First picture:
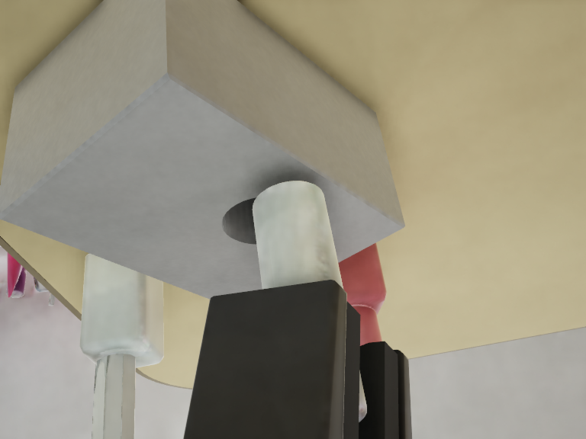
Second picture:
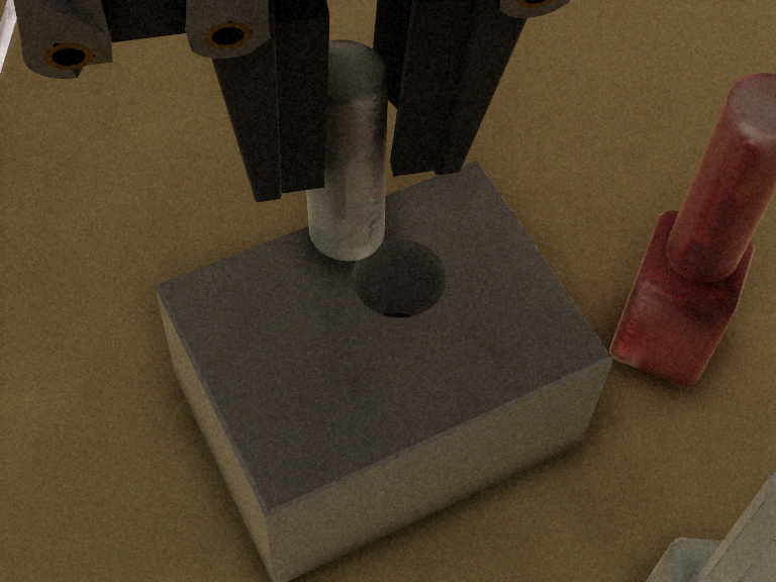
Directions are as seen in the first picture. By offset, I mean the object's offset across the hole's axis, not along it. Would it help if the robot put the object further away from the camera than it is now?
Yes
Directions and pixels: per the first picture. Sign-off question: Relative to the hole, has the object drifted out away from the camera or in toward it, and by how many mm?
In toward the camera, 11.8 mm
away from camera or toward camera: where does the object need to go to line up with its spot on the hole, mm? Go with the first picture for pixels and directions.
away from camera, 11.8 mm
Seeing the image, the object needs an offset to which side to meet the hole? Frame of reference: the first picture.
The left
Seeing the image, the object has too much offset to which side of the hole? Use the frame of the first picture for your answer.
The right
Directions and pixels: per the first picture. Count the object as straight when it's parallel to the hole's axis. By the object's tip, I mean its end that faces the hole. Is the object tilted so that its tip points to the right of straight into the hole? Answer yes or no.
no
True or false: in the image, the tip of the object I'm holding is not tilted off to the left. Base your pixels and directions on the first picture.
False
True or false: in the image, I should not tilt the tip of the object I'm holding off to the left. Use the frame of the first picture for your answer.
True
